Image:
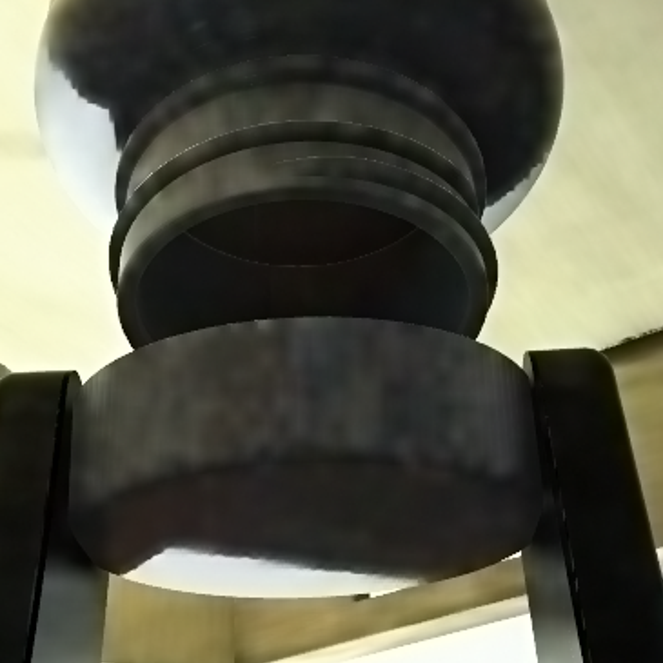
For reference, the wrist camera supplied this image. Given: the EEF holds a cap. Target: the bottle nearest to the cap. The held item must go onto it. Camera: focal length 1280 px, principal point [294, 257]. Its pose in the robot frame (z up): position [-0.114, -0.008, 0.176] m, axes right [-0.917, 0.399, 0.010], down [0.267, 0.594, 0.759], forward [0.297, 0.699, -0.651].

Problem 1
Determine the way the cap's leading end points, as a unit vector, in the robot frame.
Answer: [-0.06, -0.20, -0.98]
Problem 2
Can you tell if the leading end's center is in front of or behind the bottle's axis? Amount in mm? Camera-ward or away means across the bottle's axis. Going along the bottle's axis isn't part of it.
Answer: 0 mm
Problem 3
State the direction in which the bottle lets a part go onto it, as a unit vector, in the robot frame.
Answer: [0.00, 0.00, -1.00]
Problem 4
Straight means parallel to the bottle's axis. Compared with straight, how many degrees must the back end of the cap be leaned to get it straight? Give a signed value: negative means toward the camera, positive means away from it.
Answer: -12°
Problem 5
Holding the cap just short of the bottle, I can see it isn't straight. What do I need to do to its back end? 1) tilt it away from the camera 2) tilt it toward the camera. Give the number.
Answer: 2
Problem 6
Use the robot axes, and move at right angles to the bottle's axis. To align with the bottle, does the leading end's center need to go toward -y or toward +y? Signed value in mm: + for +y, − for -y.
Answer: 0
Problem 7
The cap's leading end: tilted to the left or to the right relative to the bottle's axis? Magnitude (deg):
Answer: Left, 1°
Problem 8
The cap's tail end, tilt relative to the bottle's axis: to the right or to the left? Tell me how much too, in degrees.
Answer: Right, 1°
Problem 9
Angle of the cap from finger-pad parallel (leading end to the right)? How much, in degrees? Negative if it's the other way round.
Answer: 0
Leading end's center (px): [303, 417]
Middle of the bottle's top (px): [302, 315]
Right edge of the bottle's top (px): [489, 312]
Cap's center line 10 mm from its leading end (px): [307, 527]
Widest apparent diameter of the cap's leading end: 464 px
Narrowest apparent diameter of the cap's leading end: 175 px
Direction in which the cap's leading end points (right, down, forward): [-0.03, -0.88, 0.48]
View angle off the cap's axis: 68°
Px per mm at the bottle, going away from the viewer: 6.5
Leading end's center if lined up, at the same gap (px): [304, 419]
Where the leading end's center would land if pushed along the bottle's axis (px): [301, 313]
